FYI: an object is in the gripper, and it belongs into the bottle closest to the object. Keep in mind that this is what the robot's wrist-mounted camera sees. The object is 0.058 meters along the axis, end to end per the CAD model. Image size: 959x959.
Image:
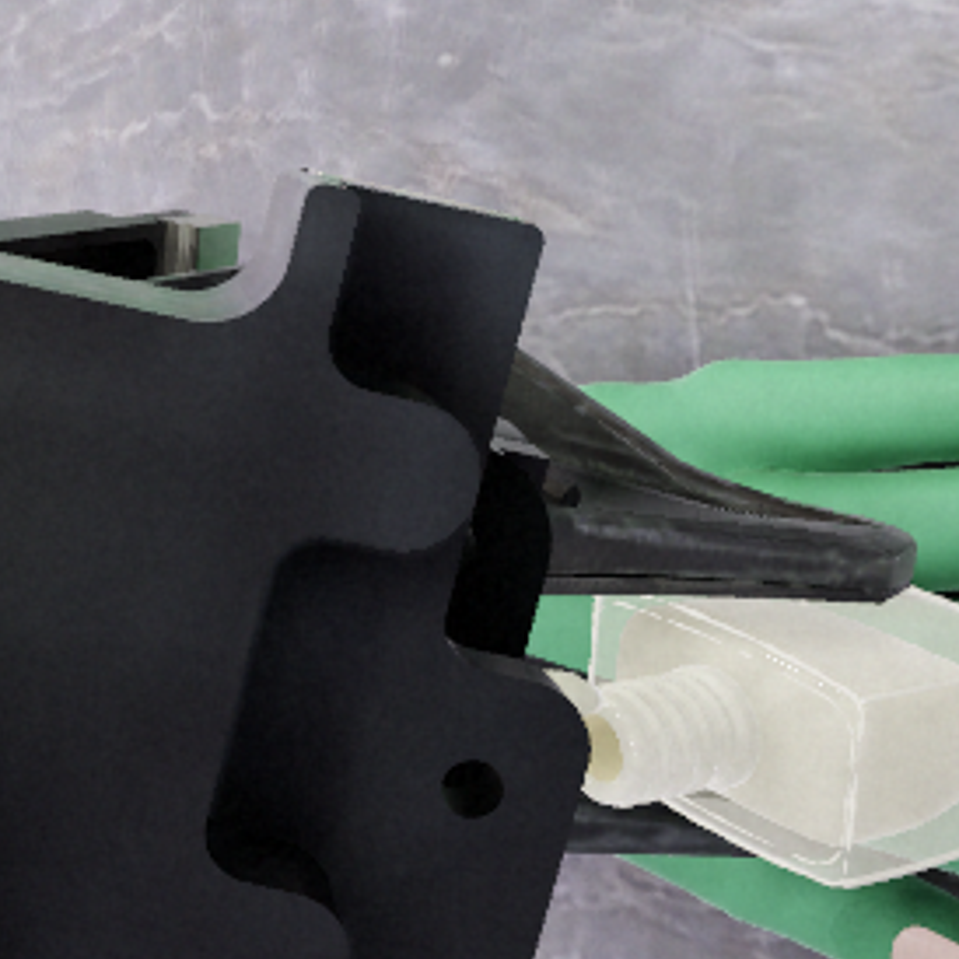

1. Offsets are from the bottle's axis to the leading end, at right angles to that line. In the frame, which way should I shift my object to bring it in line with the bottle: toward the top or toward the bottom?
bottom

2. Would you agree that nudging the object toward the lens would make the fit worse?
Yes

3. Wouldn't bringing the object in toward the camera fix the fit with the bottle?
No

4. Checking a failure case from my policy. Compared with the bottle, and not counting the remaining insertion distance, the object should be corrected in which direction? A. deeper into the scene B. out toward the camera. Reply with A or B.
A

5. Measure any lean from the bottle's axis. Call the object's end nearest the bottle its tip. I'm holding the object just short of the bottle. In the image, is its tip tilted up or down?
Down

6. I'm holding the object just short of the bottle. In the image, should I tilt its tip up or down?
Up

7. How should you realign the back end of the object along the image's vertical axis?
Tilt it down
